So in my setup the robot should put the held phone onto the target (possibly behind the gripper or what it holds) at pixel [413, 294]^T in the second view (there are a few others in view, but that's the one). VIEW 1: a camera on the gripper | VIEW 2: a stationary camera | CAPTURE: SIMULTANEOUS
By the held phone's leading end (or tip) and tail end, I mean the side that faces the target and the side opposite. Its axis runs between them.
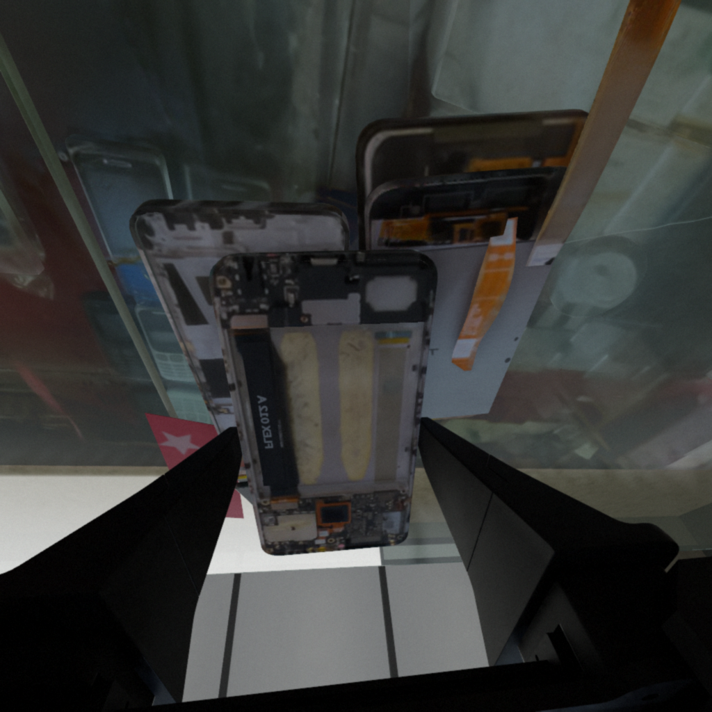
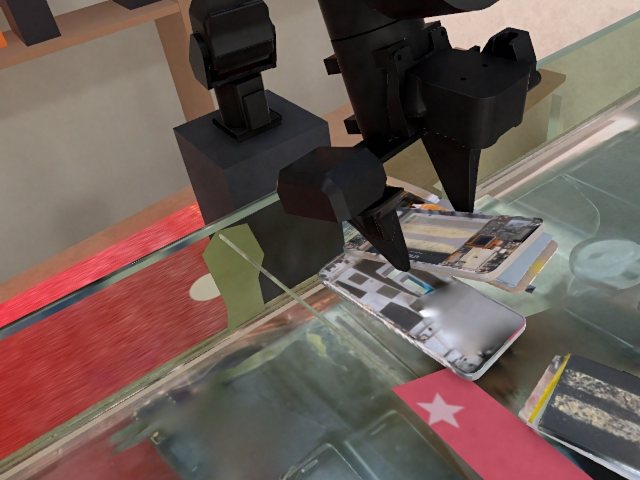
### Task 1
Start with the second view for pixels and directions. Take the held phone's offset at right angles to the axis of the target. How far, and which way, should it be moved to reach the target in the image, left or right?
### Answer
16.3 mm left
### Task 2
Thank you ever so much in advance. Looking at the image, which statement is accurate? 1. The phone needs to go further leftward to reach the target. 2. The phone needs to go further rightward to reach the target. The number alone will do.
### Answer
1
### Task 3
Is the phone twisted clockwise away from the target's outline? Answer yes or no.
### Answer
No
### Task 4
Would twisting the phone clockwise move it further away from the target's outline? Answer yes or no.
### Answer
No
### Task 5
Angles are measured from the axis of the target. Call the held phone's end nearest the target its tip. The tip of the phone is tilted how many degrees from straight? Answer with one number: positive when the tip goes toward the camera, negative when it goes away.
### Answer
+12°
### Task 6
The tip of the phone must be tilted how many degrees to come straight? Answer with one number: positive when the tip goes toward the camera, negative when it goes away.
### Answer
-12°
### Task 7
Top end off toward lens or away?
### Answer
away
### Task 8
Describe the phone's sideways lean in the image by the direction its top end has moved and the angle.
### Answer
Left, 15°
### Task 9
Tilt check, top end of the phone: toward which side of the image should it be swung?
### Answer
Right
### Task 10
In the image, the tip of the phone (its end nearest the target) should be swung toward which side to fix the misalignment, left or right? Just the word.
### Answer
left
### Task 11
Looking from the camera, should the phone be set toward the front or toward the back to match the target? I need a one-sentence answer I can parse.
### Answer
It should be set toward the front.
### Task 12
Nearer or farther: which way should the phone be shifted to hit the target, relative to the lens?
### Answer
Nearer
